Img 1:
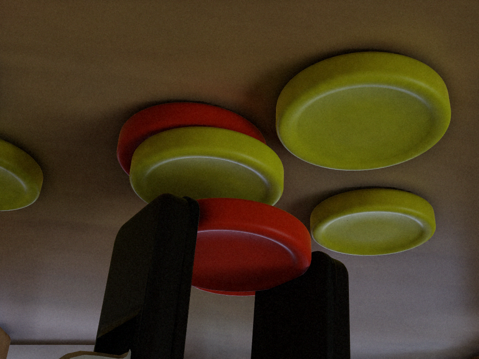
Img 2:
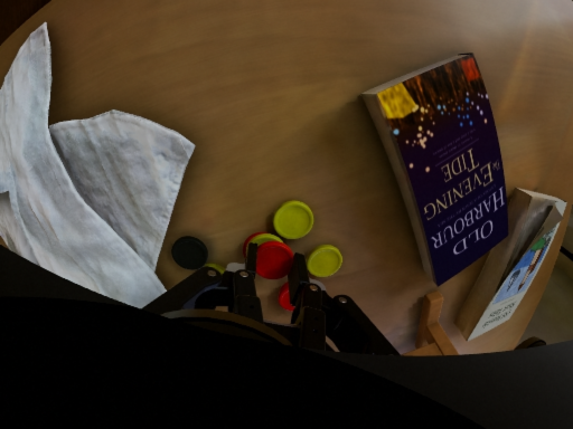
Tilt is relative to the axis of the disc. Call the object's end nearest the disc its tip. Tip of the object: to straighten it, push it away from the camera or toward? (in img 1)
Toward
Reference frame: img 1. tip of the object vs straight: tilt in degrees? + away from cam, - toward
+4°
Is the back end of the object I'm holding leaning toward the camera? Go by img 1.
Yes.
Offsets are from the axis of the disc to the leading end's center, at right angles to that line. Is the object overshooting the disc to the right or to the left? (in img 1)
right
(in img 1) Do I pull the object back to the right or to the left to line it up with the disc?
left
